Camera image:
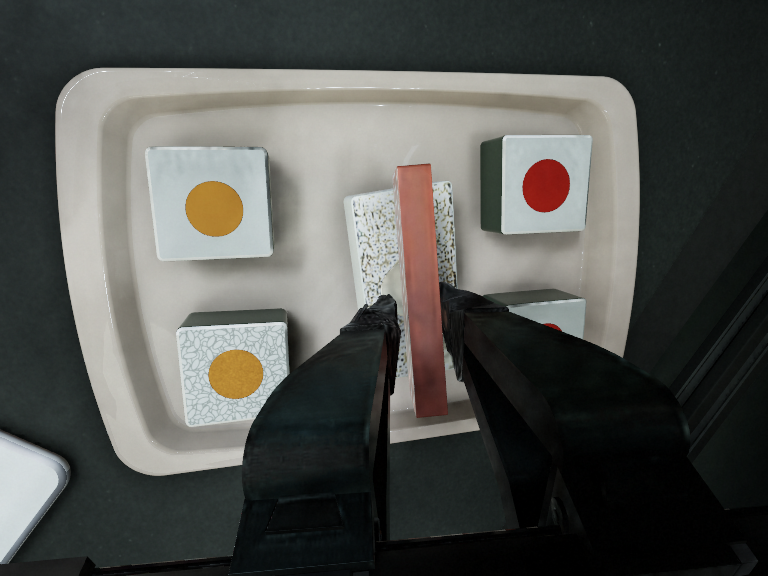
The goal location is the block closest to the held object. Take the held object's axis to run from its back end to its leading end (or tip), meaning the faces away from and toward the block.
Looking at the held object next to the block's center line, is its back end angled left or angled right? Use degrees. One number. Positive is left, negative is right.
11
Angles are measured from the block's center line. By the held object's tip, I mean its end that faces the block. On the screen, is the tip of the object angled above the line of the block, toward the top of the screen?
No
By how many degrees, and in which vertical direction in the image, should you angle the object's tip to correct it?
4° up
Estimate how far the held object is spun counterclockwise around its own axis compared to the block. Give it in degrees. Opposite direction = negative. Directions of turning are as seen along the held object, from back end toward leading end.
-1
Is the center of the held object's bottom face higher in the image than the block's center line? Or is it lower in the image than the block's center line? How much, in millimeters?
1.9 mm higher
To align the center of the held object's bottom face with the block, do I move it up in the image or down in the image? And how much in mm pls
1.9 mm down
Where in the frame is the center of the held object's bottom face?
[414, 285]
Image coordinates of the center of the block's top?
[410, 285]
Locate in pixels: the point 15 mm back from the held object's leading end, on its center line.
[419, 291]
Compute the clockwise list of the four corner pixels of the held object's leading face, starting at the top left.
[392, 175], [420, 173], [436, 389], [409, 391]
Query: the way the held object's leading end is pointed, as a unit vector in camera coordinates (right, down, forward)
[-0.03, -0.13, 0.99]
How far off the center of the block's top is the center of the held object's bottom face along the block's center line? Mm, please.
10.3 mm
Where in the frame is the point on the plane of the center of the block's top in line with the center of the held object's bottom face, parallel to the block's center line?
[406, 280]
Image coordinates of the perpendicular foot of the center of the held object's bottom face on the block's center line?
[419, 291]
